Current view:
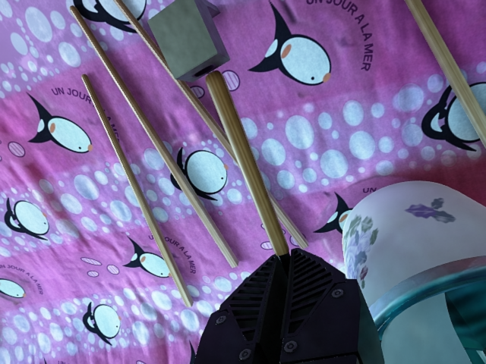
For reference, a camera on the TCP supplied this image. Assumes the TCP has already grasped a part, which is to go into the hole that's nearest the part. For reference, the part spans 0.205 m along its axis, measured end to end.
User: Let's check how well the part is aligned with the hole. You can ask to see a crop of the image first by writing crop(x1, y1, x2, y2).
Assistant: crop(150, 30, 250, 130)
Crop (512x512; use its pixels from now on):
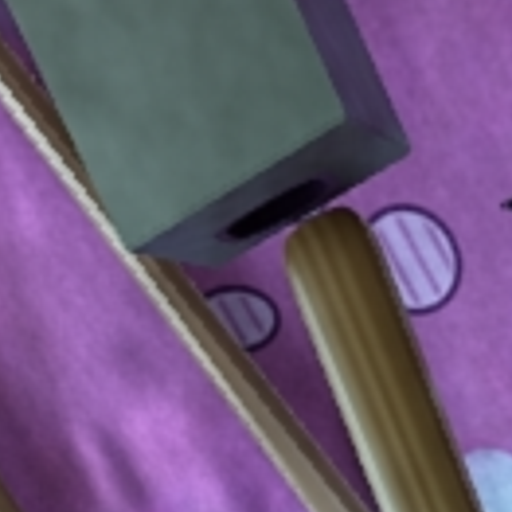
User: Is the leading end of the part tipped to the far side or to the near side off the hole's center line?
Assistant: Far side
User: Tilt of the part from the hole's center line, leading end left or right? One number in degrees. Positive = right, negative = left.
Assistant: 3
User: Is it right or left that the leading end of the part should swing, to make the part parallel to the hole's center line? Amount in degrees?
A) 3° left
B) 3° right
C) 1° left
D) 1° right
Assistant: A
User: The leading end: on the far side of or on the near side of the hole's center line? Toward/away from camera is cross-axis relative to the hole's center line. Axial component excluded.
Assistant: Far side
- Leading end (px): (319, 222)
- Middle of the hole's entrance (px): (278, 209)
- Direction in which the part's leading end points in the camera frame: [-0.37, -0.93, 0.00]
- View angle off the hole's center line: 75°
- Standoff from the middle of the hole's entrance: 1.7 mm
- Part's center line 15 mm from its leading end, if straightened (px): (378, 353)
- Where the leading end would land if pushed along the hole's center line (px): (312, 207)
